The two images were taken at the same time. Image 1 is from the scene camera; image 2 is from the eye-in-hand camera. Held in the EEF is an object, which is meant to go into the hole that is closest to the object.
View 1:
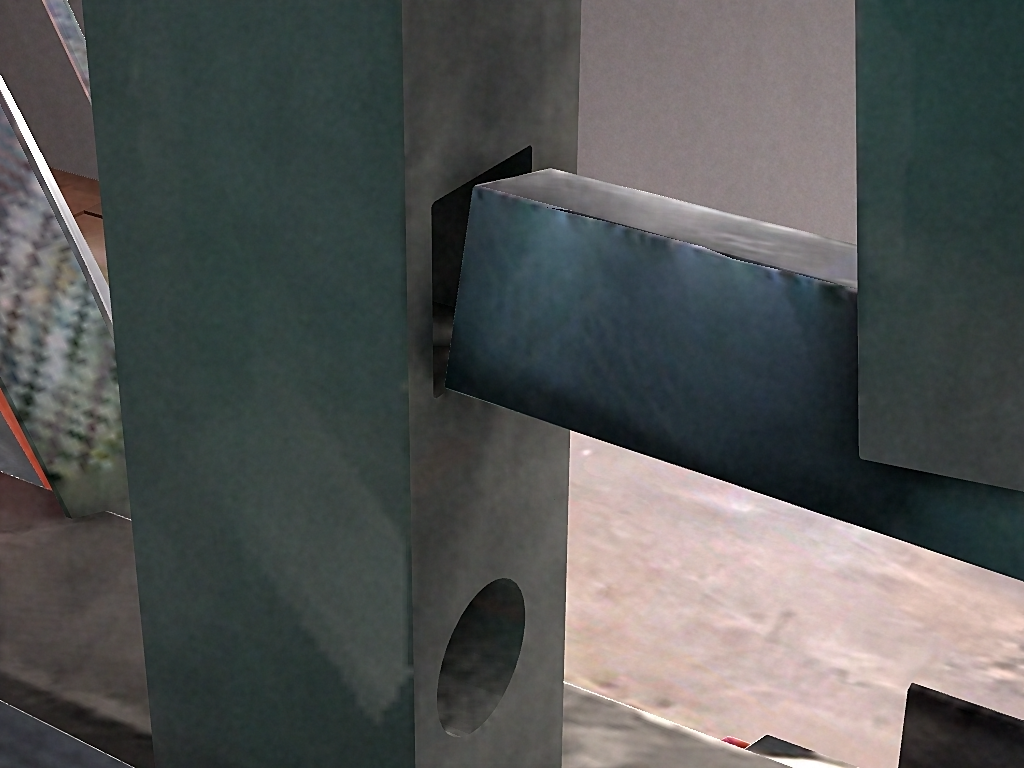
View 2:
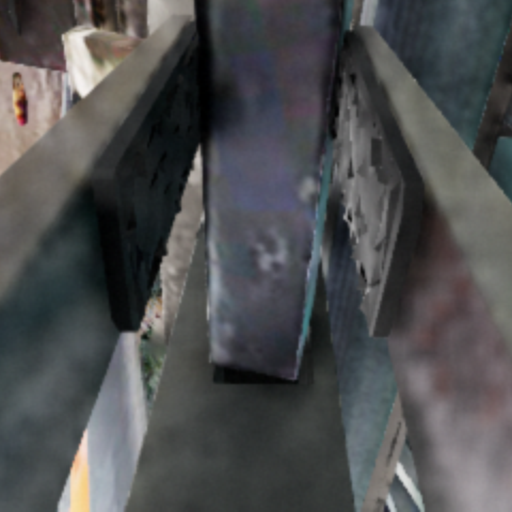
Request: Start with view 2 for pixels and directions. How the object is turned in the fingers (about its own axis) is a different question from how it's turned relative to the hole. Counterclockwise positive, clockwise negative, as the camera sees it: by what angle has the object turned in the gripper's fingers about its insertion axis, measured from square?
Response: -13°

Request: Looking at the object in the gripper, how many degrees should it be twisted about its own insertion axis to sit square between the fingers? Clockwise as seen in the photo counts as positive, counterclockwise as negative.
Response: -13°

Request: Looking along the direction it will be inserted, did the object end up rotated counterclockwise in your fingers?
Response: No

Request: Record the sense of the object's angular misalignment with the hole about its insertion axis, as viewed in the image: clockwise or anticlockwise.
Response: clockwise

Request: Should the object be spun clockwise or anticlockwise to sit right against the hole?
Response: anticlockwise

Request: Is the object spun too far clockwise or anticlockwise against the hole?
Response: clockwise
